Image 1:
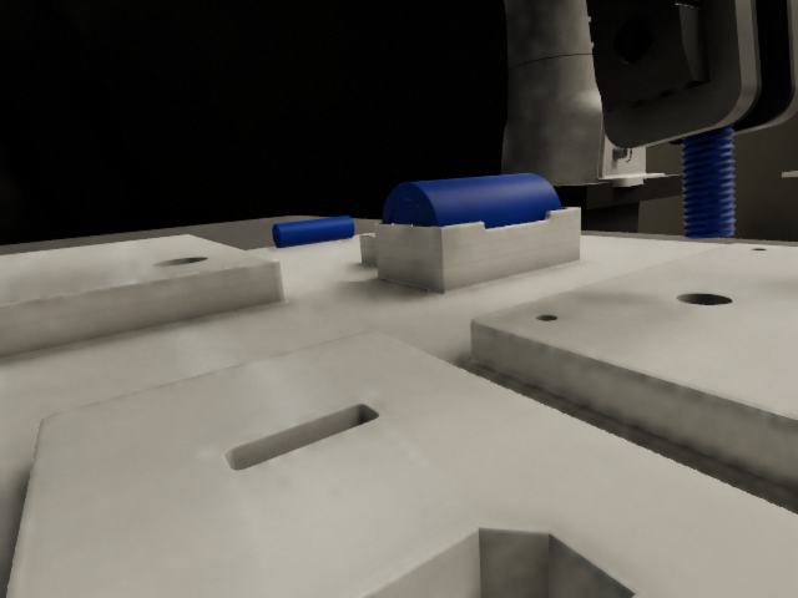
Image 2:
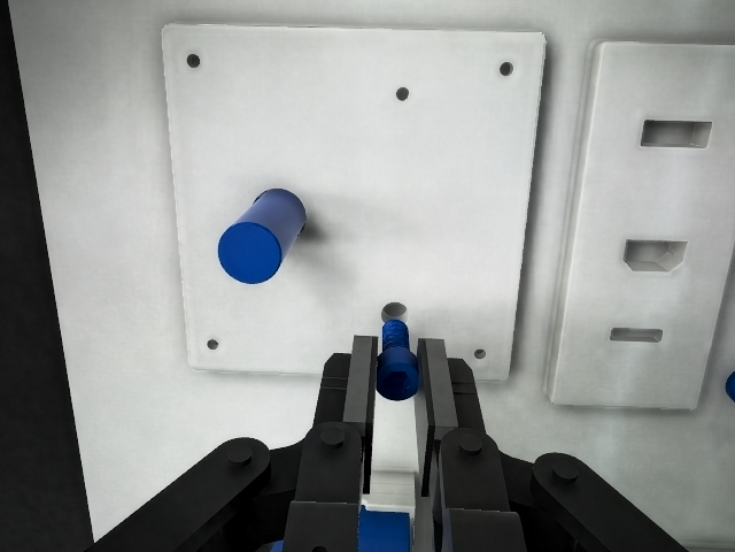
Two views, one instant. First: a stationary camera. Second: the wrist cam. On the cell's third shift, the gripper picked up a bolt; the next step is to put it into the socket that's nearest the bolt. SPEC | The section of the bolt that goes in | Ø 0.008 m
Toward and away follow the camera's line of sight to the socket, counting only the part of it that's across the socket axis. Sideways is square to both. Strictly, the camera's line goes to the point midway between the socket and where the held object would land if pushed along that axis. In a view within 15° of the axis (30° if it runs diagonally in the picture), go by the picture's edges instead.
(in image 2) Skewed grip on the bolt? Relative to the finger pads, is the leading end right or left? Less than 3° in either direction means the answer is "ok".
ok
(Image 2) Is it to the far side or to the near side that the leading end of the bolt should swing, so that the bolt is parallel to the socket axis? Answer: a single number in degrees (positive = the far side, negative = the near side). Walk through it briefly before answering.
Leading end at (395, 330)
20 mm back along its center line: (396, 365)
If it were straight, that would be at (395, 359)
The difference has a component of 6.1 px to the far side
At about 3.22 px/mm, that's 6.1 / 3.22 = 1.9 mm
Its rear end leans asin(1.9 / 20) = 5° that way, so its leading end points to the near side
Final answer: 5
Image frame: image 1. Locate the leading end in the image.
(709, 235)
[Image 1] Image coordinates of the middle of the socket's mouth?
(703, 298)
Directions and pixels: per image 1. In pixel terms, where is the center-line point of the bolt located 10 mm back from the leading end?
(707, 180)
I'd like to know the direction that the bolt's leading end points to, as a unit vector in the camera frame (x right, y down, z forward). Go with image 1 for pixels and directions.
[0.14, 0.97, 0.18]
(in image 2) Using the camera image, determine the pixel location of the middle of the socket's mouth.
(395, 315)
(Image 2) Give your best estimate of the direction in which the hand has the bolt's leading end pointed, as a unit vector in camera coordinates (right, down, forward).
[0.02, -0.41, 0.91]
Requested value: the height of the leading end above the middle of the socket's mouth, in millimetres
12.0
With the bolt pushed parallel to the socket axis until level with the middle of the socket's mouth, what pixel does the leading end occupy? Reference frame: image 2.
(394, 315)
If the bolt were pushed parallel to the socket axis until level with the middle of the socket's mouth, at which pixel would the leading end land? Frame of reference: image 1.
(703, 298)
